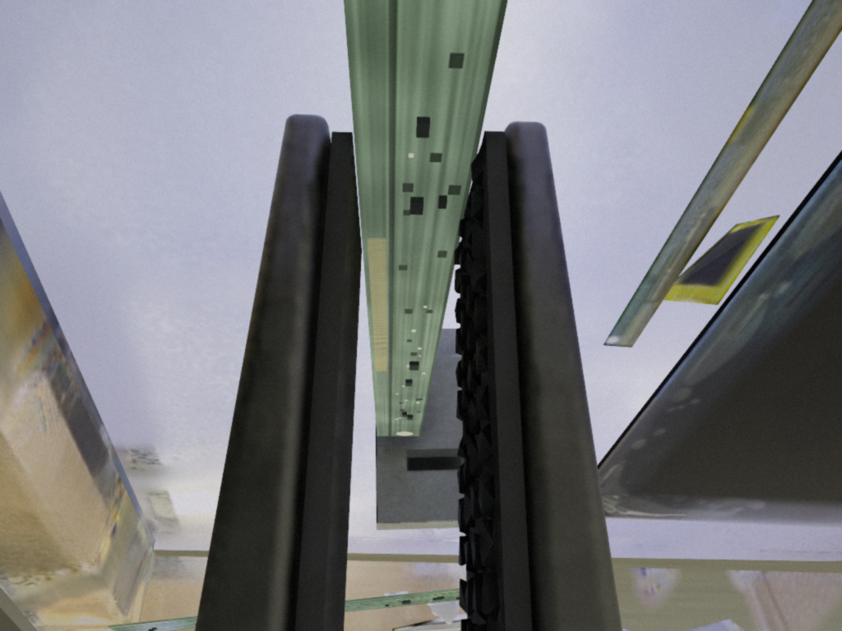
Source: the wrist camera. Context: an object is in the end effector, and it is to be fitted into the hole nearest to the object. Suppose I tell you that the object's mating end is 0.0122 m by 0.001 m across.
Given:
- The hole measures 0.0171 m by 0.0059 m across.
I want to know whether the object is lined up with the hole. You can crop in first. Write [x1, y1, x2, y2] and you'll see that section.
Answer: [260, 350, 520, 610]
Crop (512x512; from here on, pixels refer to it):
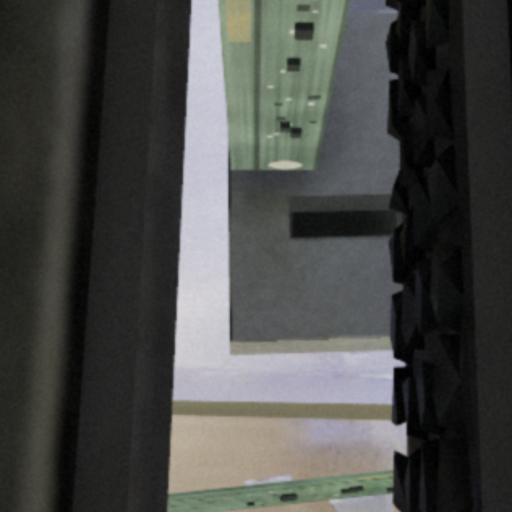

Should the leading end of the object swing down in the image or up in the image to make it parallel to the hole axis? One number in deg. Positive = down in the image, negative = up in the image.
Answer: -1

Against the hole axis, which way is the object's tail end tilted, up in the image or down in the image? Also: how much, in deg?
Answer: up, 1°

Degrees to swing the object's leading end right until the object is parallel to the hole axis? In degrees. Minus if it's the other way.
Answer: -1

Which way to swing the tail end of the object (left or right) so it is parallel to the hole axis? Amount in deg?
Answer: right, 1°

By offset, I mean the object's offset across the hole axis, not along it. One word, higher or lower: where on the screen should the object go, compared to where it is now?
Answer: lower

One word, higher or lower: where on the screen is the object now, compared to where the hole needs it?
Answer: higher

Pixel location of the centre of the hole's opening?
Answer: (348, 215)

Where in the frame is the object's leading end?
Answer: (273, 166)

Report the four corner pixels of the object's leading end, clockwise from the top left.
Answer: (231, 162), (316, 163), (316, 170), (230, 169)

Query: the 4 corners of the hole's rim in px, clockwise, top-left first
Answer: (288, 196), (406, 193), (409, 235), (289, 238)

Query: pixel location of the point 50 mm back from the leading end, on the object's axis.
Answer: (280, 61)

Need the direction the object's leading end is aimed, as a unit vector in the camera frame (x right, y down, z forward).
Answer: [-0.05, 0.39, 0.92]

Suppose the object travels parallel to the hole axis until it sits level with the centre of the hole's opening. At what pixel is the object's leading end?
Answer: (273, 170)
